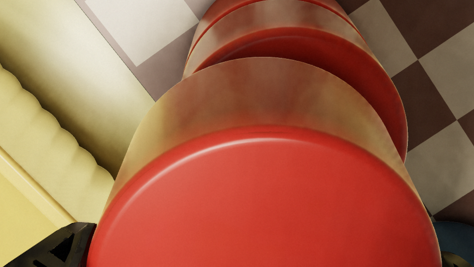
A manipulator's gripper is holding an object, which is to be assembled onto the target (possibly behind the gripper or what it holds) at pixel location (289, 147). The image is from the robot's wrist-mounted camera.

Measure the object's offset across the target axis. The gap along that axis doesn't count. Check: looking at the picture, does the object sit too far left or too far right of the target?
Too far left
